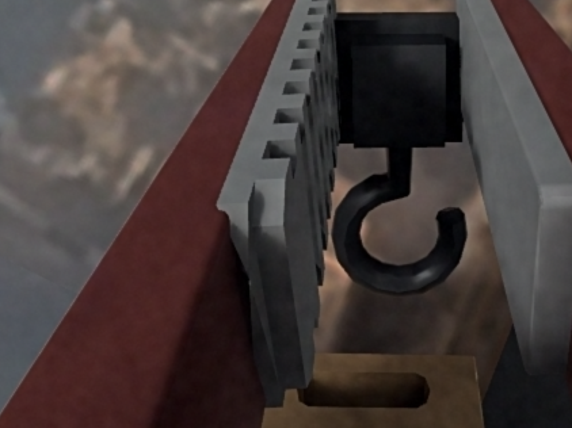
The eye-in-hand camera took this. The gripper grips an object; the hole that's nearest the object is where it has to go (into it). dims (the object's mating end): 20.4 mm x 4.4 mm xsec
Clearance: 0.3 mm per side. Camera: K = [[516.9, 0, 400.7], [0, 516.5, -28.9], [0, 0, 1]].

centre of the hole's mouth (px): (363, 389)
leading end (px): (399, 293)
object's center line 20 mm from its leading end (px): (398, 172)
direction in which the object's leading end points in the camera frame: [0.00, 0.99, 0.17]

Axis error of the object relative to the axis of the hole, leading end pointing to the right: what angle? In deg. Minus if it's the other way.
2

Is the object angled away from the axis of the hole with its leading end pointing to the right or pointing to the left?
right

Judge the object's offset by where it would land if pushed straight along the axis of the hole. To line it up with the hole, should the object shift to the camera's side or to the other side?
the camera's side

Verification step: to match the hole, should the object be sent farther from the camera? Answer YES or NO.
NO

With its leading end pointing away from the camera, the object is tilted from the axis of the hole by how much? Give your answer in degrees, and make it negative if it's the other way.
-10

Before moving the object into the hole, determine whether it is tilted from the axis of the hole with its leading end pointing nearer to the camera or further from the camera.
nearer

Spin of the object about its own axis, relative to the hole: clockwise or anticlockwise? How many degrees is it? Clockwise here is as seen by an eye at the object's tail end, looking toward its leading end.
0°

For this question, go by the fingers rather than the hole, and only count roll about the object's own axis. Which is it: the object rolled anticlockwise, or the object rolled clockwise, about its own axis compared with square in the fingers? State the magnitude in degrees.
clockwise, 1°

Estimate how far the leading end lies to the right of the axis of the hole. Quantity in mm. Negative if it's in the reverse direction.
5

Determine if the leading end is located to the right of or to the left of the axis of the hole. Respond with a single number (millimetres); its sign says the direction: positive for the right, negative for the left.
5

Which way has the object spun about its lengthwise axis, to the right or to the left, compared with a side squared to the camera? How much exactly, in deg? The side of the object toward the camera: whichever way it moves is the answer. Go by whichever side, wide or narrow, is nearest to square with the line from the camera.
right, 1°
